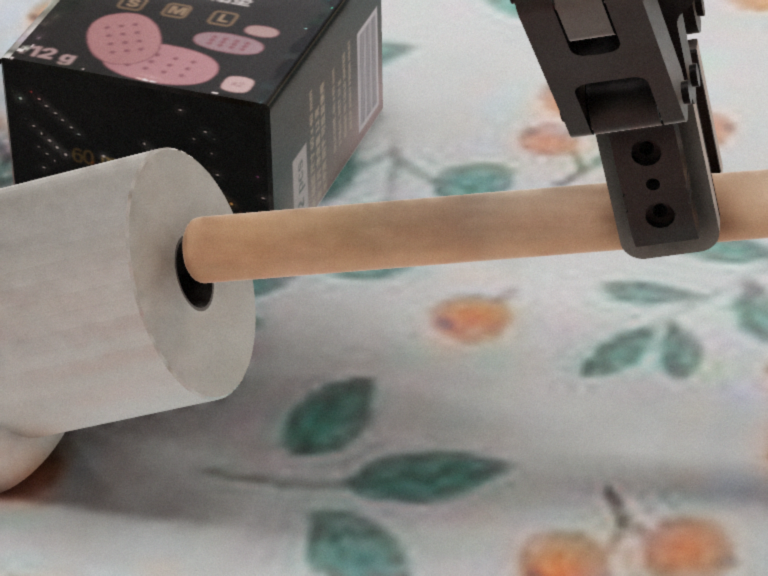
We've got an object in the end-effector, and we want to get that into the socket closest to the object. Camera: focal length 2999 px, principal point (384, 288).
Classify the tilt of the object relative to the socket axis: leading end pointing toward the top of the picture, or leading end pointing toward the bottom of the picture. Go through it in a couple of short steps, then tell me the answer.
Leading end at (184, 251)
50 mm back along its center line: (395, 233)
If it were straight, that would be at (377, 206)
The difference has a component of 31.2 px toward the bottom of the picture
At about 4.42 px/mm, that's 31.2 / 4.42 = 7.1 mm
Its back end leans asin(7.1 / 50) = 8° that way, so its leading end points toward the top of the picture
=> Up

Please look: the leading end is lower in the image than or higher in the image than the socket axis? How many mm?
Higher, 5.4 mm

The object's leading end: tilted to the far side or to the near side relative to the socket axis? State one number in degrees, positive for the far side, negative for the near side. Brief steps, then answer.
If it were straight, the object would be seen about 63° from end-on
It's seen about 75° from end-on
Its back end leans 75 - 63 = 12° to the far side, so its leading end points to the near side
=> -12

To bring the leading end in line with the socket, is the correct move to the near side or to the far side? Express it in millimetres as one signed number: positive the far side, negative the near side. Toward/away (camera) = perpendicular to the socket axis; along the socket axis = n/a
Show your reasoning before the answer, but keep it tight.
Leading end at (184, 251), socket at (194, 272)
Gap along the axis ≈ 3.4 mm
Pushed straight in, it lands at (171, 254)
Its miss has a component of 18.1 px to the near side
Scale that way ≈ 1.98 px/mm
Offset = 18.1 / 1.98 = 9.1 mm
=> 9.1

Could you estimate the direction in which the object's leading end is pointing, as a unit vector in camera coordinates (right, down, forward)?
[-0.98, 0.08, 0.19]
